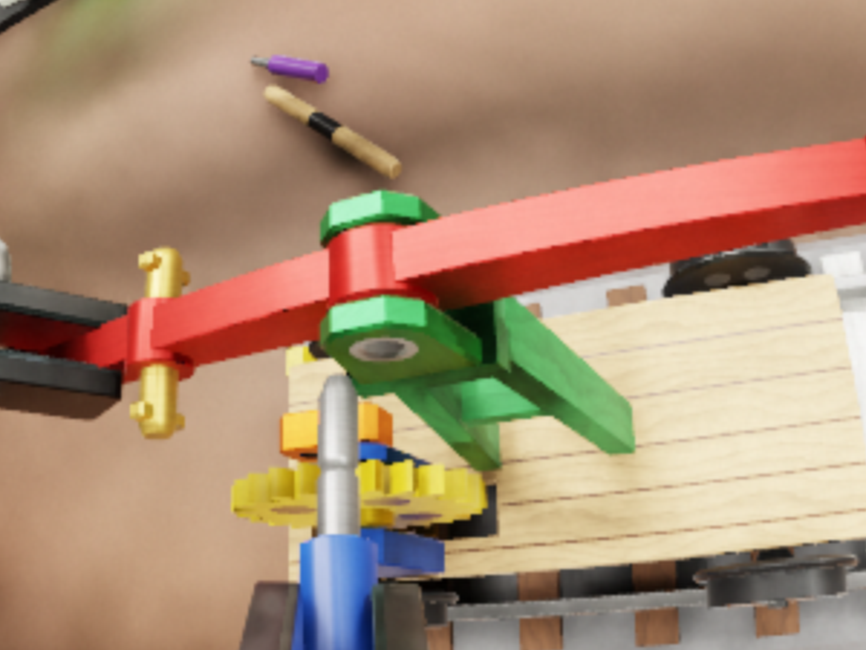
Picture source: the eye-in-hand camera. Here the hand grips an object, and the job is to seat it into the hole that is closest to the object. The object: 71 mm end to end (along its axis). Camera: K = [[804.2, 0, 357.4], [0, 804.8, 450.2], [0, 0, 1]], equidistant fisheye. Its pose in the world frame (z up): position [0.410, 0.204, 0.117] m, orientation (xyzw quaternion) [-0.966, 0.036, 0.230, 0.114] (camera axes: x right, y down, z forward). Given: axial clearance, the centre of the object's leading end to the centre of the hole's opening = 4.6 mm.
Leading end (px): (338, 380)
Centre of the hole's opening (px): (383, 349)
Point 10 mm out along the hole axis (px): (385, 404)
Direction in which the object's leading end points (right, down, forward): [-0.01, -0.89, 0.46]
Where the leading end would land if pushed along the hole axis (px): (338, 356)
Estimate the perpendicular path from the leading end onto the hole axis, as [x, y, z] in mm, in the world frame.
[8.5, 0.0, -1.0]
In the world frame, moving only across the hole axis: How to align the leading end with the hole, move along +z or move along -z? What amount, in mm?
1.0 mm -z
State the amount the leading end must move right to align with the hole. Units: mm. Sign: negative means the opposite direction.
8.1
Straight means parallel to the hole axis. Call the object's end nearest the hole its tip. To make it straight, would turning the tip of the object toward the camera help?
Yes
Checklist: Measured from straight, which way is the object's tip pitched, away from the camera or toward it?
The tip is pitched 14° away from the camera.
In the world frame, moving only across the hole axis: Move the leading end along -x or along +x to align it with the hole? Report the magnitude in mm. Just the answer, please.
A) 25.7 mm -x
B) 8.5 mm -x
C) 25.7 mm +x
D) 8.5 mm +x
D
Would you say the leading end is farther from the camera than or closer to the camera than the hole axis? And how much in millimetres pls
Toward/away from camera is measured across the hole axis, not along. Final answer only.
2.8 mm farther
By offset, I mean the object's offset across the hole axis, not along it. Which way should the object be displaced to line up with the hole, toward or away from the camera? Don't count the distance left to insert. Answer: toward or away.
toward
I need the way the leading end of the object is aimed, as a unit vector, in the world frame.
[-0.10, 0.97, -0.22]
